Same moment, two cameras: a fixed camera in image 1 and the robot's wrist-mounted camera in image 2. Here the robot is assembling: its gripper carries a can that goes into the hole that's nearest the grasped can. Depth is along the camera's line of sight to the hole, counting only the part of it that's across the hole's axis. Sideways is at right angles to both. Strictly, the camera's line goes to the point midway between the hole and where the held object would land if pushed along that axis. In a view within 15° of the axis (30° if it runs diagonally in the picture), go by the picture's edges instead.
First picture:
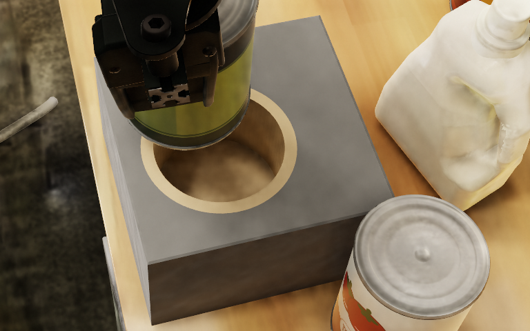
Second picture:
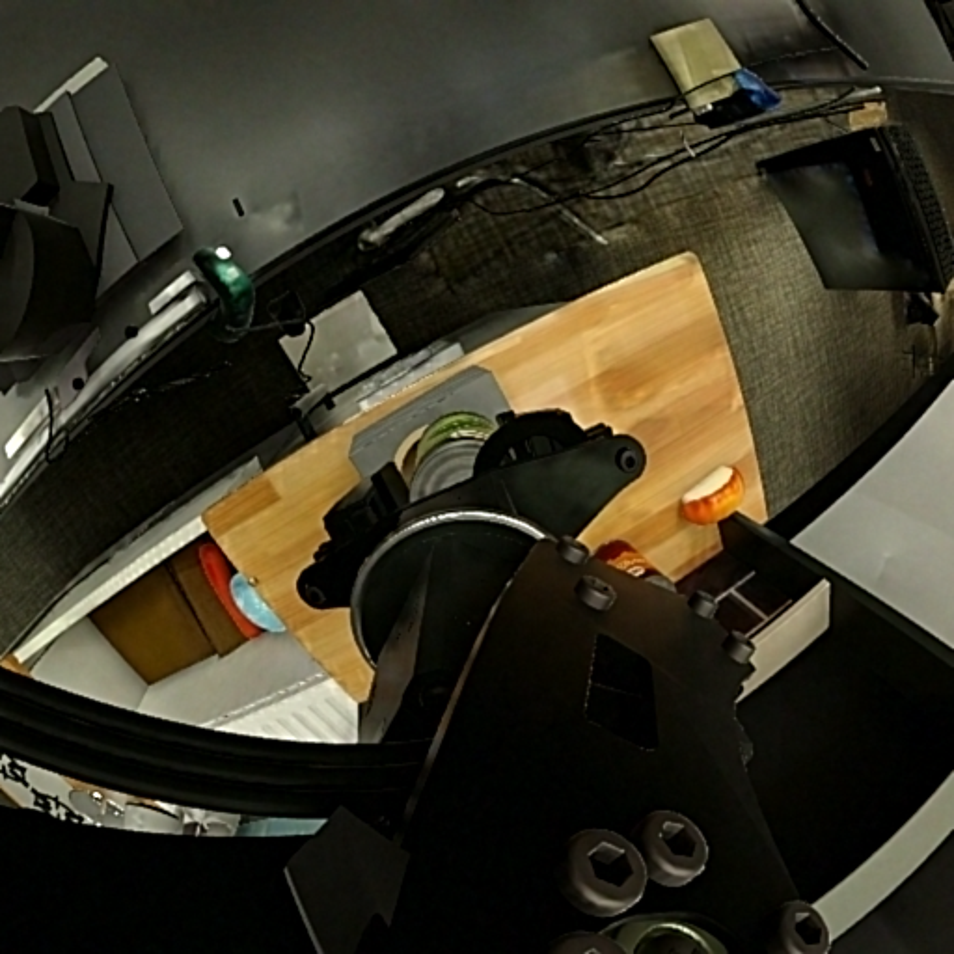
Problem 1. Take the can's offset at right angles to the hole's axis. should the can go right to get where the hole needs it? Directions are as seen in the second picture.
no
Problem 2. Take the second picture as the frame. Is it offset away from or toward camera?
Toward
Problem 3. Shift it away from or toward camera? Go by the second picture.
Away
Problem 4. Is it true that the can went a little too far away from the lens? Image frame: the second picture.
No
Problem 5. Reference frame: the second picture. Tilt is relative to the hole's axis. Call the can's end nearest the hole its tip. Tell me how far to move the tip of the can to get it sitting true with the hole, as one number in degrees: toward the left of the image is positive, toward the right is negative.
7°
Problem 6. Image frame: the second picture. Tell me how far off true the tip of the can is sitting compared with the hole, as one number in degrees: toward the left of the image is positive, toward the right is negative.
-7°
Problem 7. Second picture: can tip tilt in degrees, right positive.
7
